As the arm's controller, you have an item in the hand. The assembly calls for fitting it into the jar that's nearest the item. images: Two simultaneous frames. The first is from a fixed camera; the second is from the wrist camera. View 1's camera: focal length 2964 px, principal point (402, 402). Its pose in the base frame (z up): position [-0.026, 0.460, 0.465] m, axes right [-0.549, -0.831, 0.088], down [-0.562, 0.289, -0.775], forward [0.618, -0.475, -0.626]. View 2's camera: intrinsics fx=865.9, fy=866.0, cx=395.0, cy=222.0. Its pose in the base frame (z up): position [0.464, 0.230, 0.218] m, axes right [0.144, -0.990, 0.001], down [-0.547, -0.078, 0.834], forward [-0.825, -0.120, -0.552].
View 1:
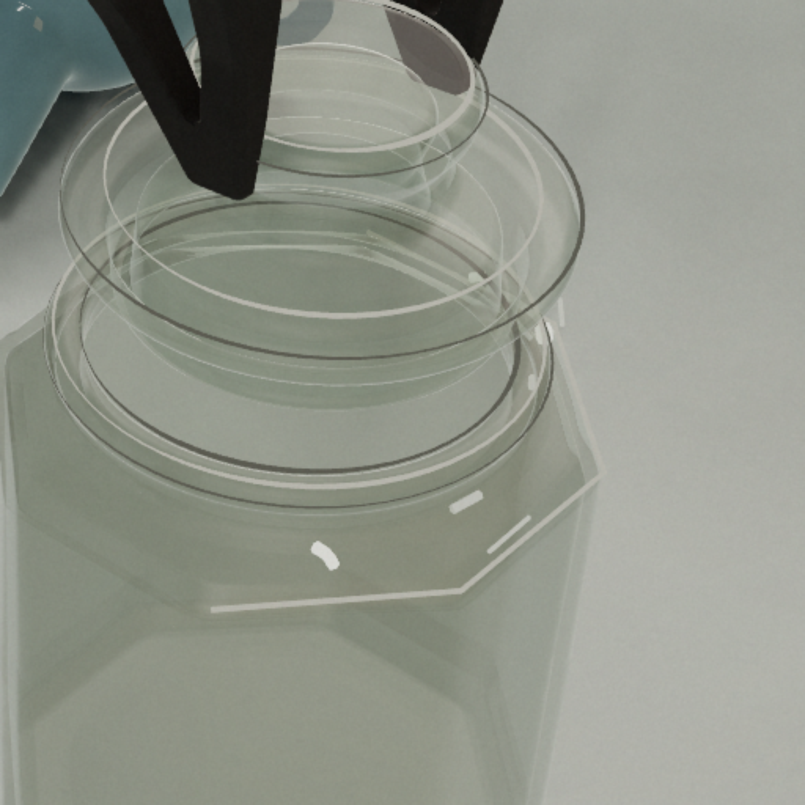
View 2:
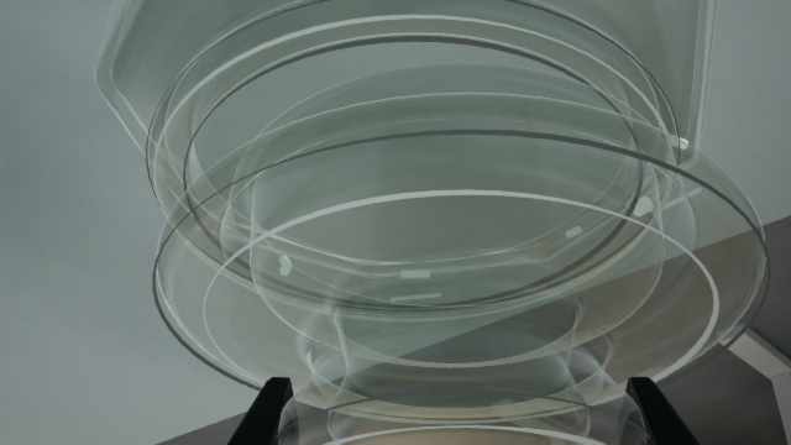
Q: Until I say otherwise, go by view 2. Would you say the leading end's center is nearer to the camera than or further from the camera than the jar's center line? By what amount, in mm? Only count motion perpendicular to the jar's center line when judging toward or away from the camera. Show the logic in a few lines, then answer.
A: View 2: leading end at (452, 209), jar at (410, 201)
View 1: leading end at (315, 284), jar at (297, 328)
Let g be the gap along the axis, d the offset away from view 2's camera, and s the offset to the right in view 2
s ≈ 7.6 mm
In view 2 it looks 1.5 mm out along the axis: 0.82 g + 0.57 d - 0.02 s = 1.5
In view 1 it looks 8.6 mm out along the axis: 0.79 g - 0.42 d + 0.44 s = 8.6
Solving: g = 4.6 mm, d = -3.8 mm
Answer: Nearer, 3.8 mm
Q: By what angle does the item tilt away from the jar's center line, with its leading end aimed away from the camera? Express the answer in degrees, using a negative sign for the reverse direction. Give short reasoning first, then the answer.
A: If it were straight, the item would be seen about 56° from end-on
It's seen about 57° from end-on
Its back end leans 57 - 56 = 1° further from the camera, so its leading end points nearer to the camera
Answer: -1
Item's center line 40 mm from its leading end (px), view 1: (330, 109)
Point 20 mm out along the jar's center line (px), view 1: (305, 242)
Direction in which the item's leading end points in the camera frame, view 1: [-0.09, 0.76, 0.64]
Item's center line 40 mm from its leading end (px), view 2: (458, 429)
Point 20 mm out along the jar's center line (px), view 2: (411, 298)
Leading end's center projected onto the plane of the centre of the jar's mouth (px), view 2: (451, 188)
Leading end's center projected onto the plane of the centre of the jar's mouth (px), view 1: (313, 303)
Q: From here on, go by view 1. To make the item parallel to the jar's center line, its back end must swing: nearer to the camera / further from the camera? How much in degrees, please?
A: Further, 1°
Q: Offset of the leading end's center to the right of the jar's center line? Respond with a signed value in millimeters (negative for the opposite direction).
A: 2.5
